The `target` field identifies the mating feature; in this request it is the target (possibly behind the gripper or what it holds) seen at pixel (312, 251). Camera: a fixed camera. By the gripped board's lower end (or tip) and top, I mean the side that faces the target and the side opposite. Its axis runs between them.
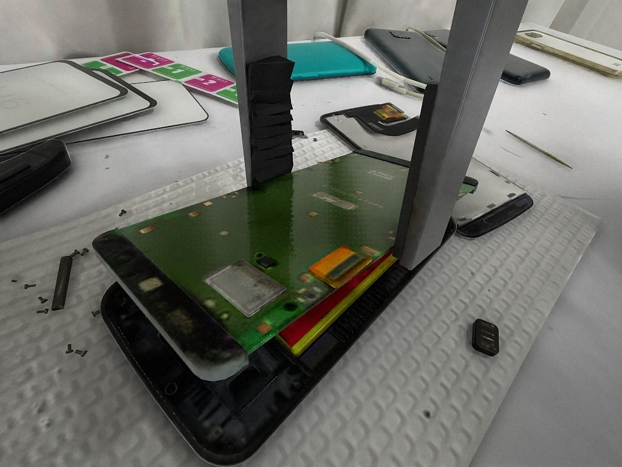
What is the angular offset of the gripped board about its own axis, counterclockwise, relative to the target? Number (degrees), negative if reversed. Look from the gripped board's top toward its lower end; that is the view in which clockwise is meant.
-2

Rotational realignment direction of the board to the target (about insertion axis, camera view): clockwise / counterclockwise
counterclockwise

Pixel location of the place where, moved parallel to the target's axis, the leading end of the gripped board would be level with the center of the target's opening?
[317, 247]

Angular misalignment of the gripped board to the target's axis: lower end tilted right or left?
Right

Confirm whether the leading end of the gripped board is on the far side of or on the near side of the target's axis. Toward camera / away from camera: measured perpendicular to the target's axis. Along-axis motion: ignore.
Far side

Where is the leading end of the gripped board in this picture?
[324, 213]

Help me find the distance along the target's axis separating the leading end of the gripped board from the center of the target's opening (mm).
18.7 mm

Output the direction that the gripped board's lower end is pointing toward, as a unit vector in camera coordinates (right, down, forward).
[-0.03, 0.86, 0.51]

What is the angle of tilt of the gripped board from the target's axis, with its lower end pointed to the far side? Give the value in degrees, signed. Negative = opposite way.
-14

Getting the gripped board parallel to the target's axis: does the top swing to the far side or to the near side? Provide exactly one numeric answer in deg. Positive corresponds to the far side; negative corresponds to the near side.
-14

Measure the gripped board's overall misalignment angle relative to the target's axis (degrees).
16°
